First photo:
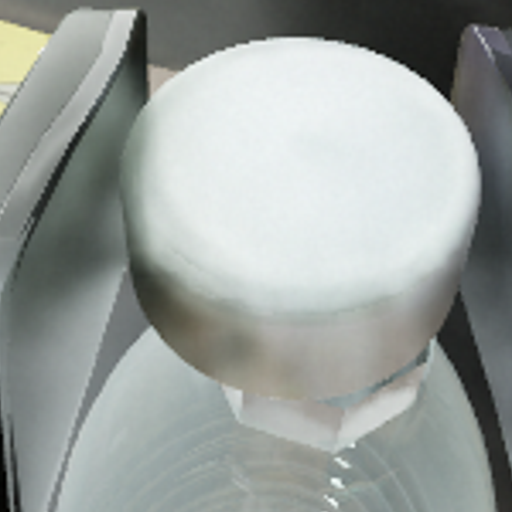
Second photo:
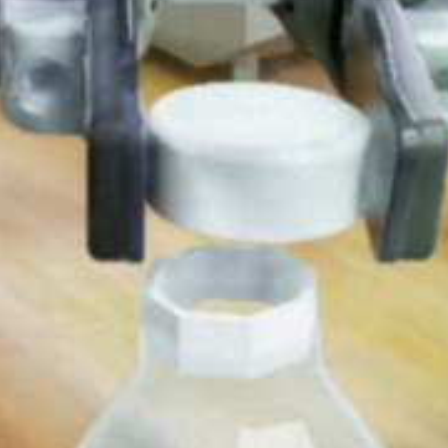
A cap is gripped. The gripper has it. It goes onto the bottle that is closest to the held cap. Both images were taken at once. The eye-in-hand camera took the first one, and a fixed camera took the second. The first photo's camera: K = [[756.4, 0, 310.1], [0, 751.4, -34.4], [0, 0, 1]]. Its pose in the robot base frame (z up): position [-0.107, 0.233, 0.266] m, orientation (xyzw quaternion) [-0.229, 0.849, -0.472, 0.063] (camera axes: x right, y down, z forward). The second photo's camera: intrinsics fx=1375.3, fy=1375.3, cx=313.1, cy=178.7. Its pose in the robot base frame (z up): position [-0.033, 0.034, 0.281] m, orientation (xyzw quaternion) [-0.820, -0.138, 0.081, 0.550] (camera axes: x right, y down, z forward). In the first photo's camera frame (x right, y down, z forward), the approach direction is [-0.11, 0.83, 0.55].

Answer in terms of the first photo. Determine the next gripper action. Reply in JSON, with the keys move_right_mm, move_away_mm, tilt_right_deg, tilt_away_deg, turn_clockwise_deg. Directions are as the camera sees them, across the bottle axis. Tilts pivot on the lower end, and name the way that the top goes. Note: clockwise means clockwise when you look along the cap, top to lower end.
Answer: {"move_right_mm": 3.3, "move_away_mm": 2.8, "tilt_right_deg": 3, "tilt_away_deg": 1, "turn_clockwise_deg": 0}
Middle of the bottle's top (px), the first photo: (322, 284)
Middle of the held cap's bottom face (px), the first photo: (296, 234)
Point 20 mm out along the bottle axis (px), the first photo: (349, 146)
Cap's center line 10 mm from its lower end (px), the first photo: (300, 159)
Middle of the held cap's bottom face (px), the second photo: (255, 198)
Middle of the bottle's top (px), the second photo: (229, 279)
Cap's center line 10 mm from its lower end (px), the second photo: (260, 127)
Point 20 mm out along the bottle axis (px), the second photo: (228, 139)
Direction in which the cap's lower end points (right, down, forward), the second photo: [-0.08, 0.93, 0.36]
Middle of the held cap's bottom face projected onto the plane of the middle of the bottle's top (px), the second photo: (255, 270)
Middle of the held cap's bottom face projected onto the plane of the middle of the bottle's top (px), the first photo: (285, 302)
